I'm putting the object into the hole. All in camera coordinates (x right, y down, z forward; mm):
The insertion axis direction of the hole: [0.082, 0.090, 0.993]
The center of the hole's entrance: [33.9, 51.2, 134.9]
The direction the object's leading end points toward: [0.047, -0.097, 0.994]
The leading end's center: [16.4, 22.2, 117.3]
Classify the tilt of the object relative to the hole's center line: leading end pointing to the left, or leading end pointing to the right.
left

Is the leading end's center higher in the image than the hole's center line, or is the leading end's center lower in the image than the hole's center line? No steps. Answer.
higher

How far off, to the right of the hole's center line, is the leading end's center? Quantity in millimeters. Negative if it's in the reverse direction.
-15.8

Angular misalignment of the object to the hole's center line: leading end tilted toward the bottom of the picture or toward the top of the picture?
up
